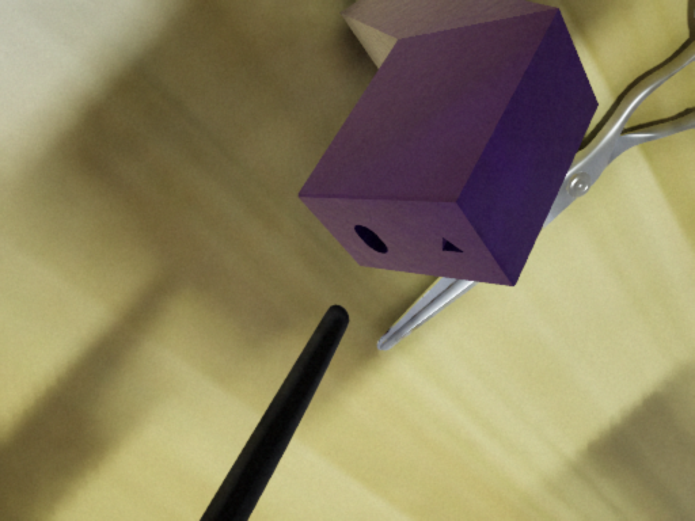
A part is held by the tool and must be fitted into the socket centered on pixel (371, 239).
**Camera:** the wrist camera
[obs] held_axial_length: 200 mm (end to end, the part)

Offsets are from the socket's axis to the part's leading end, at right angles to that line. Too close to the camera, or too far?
Too close.

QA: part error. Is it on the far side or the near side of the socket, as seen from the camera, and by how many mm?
Near side, 6 mm

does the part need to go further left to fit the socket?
yes

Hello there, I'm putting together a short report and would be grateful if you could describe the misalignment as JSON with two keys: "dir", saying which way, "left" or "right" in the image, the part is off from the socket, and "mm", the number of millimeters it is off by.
{"dir": "right", "mm": 2}

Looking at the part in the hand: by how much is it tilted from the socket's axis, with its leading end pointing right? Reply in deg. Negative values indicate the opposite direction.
0

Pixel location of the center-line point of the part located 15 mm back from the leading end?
(291, 399)

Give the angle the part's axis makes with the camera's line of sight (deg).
73

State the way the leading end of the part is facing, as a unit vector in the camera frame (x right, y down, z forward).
[0.47, -0.81, 0.36]

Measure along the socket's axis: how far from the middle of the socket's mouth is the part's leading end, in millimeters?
15 mm

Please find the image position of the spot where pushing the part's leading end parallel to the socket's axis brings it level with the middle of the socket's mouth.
(387, 229)
